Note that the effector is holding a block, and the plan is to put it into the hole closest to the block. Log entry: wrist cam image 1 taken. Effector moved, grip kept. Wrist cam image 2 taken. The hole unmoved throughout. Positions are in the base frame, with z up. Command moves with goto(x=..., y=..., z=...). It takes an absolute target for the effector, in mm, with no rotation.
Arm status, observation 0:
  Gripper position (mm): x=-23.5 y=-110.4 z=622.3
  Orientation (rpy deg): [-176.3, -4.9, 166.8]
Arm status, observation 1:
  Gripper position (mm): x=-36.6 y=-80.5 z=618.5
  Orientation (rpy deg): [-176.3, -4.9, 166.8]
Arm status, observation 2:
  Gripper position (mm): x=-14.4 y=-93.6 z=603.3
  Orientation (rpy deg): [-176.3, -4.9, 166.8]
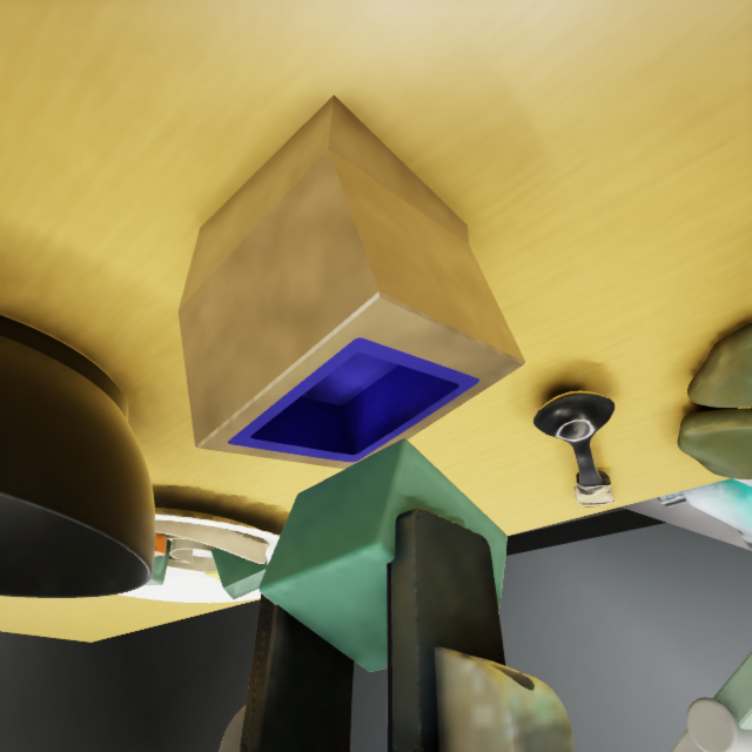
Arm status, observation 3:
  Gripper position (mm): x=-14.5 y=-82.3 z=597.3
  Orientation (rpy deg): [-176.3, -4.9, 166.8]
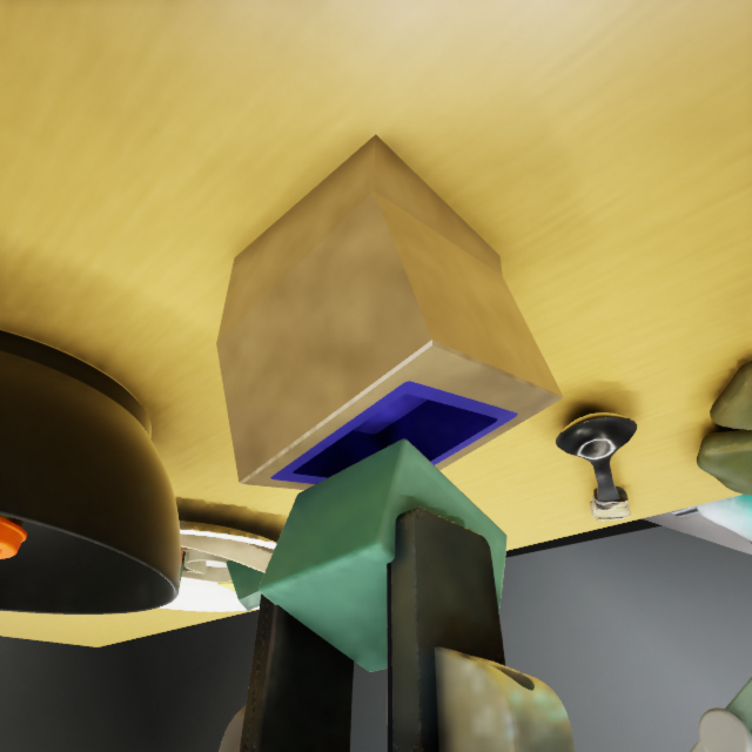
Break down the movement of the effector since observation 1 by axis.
x=22.1 y=-1.8 z=-21.2

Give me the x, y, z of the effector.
x=-14.5 y=-82.3 z=597.3

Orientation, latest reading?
[-176.3, -4.9, 166.8]
